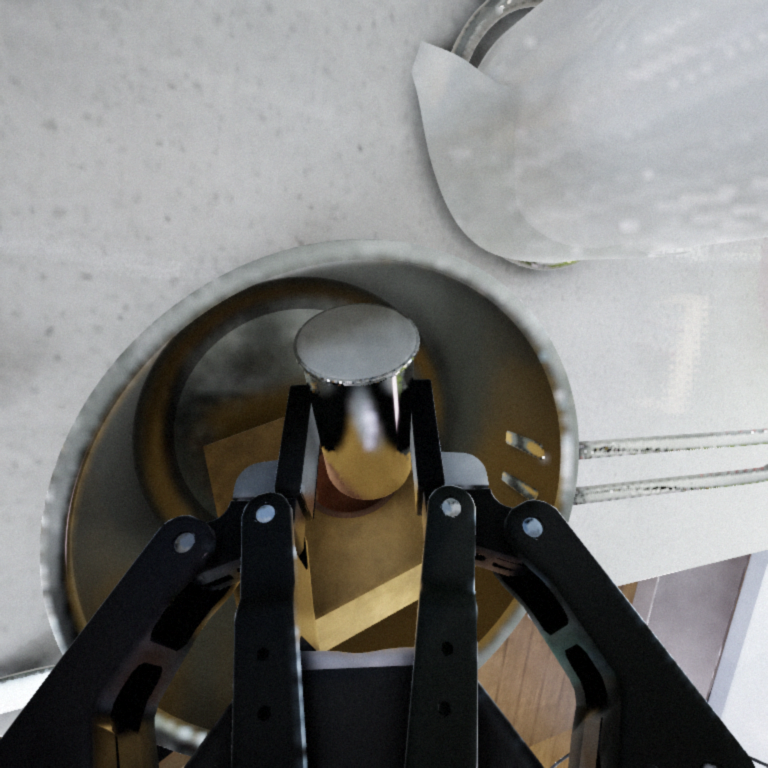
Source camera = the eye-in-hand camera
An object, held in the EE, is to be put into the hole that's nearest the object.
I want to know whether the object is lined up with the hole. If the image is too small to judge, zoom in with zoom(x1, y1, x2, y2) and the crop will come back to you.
zoom(190, 290, 490, 590)
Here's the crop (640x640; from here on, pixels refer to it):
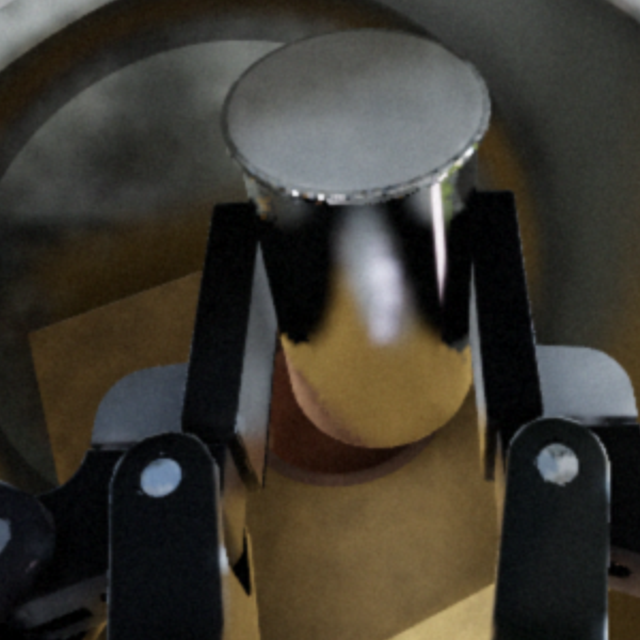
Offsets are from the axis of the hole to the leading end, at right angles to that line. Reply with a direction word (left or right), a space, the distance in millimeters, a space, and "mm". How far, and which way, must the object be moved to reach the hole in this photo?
left 7.4 mm
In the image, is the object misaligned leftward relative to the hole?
No
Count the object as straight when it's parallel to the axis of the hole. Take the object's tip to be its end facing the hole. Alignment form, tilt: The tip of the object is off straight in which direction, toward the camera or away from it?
The tip is off straight by 4.2° away from the camera.
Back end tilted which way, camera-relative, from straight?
Toward the camera.
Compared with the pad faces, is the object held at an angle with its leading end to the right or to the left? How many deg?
0.0 deg
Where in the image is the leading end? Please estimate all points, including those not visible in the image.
[382, 369]
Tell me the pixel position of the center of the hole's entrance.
[343, 393]
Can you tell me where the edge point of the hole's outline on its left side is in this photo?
[252, 408]
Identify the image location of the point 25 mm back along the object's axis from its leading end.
[373, 278]
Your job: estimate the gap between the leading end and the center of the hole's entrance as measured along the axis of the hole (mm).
5.0
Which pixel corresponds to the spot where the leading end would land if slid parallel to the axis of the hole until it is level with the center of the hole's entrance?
[384, 386]
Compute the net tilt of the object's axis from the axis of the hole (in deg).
4.3
